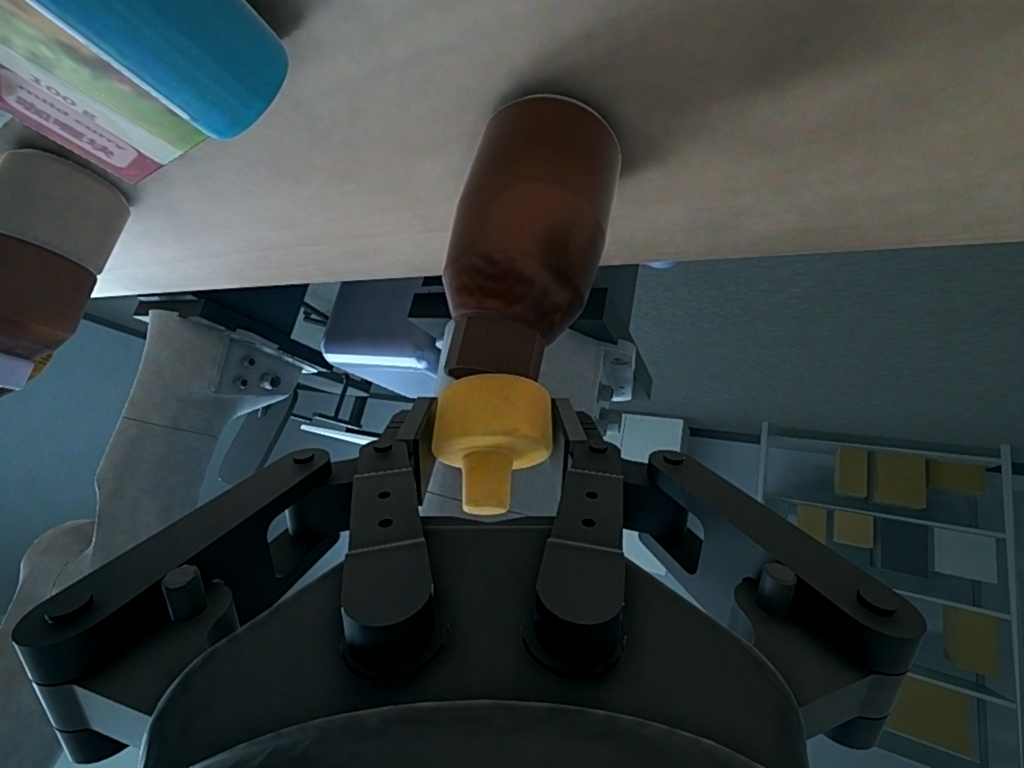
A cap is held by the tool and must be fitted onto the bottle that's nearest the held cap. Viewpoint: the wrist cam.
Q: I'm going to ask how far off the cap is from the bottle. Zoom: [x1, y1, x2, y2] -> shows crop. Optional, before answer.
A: [400, 300, 630, 530]
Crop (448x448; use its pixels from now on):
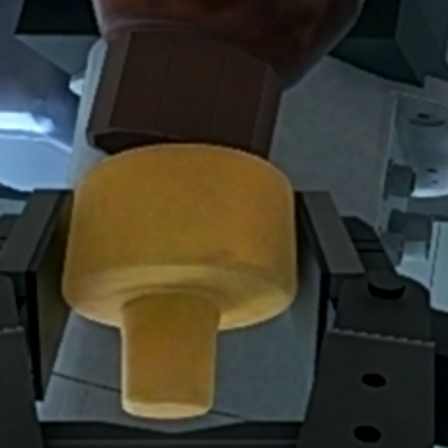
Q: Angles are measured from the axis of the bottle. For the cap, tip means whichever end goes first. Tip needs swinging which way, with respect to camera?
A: Toward the camera.
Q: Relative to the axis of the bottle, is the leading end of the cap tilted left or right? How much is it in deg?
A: left, 11 degrees
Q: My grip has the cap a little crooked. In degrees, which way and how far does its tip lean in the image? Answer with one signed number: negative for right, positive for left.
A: 11°
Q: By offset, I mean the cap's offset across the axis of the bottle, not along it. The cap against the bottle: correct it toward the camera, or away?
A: away
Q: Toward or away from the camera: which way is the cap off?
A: Toward the camera
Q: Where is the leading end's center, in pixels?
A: (184,191)
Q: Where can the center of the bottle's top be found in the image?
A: (174,159)
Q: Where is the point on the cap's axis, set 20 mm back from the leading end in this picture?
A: (184,295)
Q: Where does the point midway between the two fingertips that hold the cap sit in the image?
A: (181,248)
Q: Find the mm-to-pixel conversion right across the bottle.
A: 5.3
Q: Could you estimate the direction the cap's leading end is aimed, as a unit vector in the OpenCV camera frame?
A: [-0.01, -0.89, 0.45]
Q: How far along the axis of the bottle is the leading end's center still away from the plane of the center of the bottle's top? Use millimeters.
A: 6.1 mm
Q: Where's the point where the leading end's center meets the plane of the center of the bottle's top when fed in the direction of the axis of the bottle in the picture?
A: (191,160)
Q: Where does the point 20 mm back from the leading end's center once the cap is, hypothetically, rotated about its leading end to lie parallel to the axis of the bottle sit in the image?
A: (160,298)
